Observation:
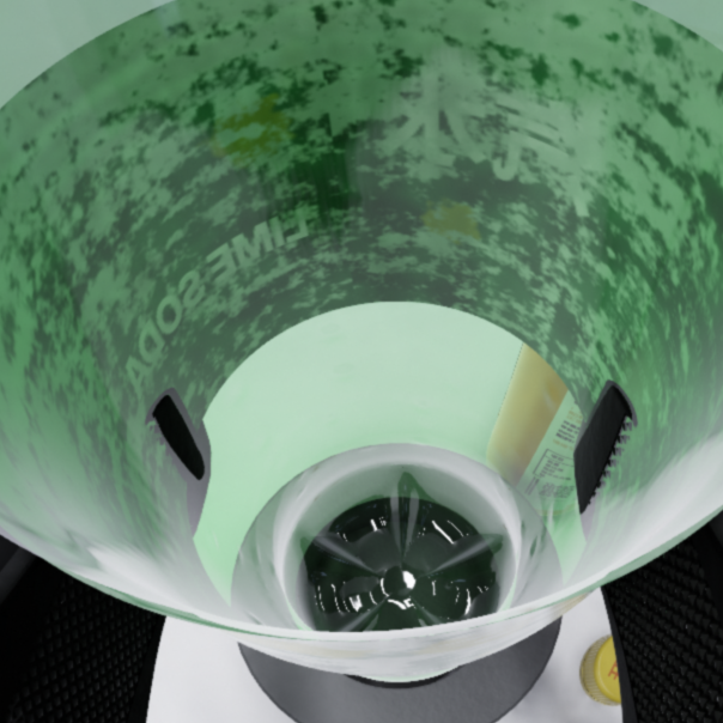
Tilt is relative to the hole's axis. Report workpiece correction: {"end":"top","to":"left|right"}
{"end":"top","to":"right"}
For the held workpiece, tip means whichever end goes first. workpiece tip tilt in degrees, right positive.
3
